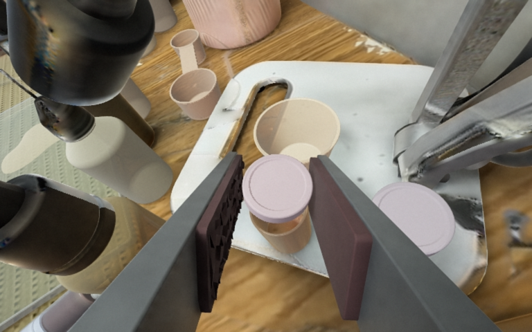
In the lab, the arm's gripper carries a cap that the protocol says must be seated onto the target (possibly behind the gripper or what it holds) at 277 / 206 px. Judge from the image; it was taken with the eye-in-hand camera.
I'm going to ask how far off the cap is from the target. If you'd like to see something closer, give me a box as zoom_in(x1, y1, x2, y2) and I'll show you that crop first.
zoom_in(220, 120, 370, 270)
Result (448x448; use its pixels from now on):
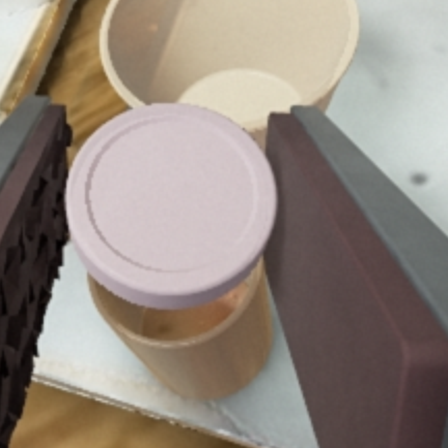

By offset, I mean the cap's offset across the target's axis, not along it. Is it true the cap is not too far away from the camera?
No

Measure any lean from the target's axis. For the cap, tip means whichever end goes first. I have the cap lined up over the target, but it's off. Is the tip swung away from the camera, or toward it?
Away from the camera.

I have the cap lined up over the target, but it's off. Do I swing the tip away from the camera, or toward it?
Toward the camera.
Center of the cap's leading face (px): (169, 210)
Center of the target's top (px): (172, 259)
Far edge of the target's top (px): (143, 186)
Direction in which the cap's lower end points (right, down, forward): [0.00, 0.48, 0.88]
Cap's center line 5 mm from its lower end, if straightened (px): (162, 192)
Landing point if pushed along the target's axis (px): (175, 228)
